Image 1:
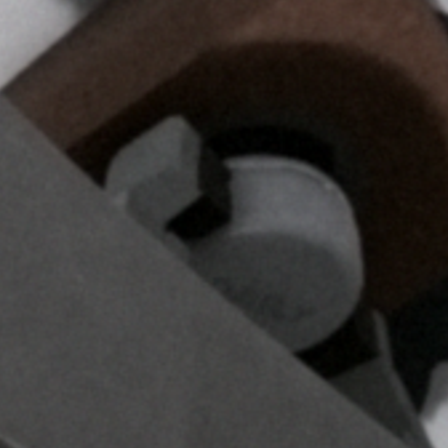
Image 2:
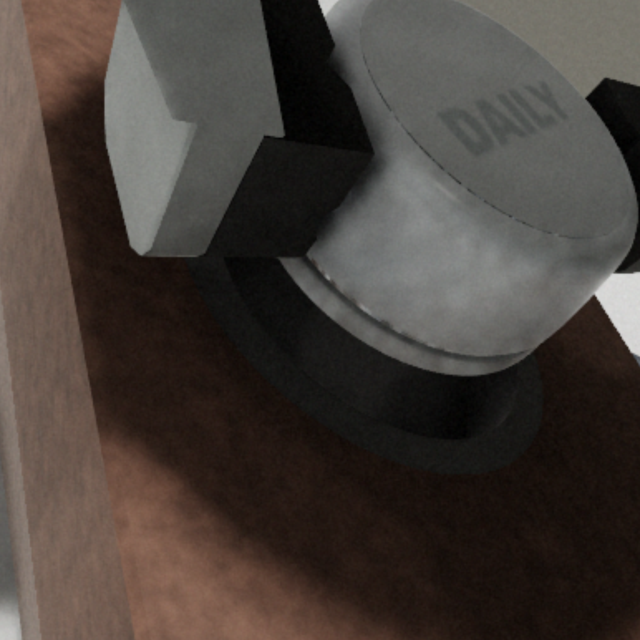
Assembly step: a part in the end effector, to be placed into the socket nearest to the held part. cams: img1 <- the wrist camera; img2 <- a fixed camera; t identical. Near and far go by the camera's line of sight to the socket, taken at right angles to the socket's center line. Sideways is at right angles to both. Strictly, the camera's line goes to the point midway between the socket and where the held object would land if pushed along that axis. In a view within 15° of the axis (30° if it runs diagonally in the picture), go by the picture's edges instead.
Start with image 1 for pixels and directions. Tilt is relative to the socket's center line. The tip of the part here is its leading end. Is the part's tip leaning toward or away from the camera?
It's leaning away from the camera.

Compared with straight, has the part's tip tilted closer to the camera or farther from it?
Farther from the camera.

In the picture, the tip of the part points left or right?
right

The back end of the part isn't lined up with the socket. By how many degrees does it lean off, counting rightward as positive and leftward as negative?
-8°

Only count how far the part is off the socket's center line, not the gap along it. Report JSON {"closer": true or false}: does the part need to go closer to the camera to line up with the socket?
{"closer": false}

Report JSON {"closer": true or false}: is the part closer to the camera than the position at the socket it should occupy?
{"closer": true}
